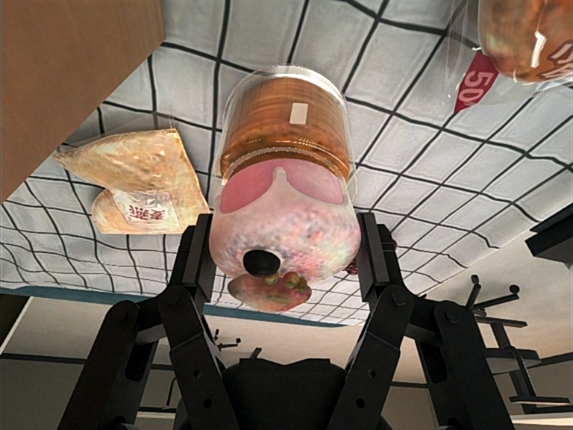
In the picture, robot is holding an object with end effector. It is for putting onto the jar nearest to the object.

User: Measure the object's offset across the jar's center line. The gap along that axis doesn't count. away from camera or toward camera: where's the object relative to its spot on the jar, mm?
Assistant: toward camera, 4.4 mm

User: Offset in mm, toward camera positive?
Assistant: 4.4 mm

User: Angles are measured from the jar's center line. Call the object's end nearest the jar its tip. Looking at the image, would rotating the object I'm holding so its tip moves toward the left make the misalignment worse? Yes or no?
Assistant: Yes

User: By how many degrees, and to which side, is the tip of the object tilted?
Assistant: 6° to the left

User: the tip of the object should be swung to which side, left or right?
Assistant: right
